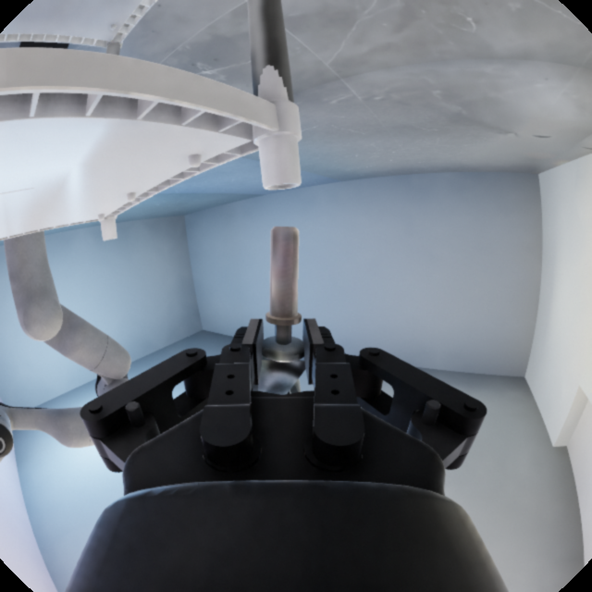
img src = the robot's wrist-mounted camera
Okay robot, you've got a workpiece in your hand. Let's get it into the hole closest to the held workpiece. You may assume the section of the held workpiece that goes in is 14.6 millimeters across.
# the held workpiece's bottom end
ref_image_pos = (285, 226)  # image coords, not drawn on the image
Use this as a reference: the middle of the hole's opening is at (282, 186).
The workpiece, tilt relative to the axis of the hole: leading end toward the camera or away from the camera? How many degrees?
1° away

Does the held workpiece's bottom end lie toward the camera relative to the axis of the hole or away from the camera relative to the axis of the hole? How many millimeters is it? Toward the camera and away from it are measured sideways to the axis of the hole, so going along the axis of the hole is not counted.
Can't tell exactly from this view: probably between 8.0 mm toward and 6.0 mm away. A closer look or another angle would help.

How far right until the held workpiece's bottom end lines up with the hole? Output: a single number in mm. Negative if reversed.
+0.7
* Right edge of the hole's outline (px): (296, 185)
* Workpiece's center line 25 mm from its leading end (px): (283, 275)
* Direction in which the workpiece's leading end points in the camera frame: [0.04, -0.97, -0.23]
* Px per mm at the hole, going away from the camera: 0.3

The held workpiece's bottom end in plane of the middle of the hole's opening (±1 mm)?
No
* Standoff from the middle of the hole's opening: 21.5 mm
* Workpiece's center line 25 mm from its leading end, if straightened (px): (289, 274)
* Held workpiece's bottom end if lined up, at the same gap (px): (286, 226)
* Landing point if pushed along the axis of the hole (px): (280, 185)
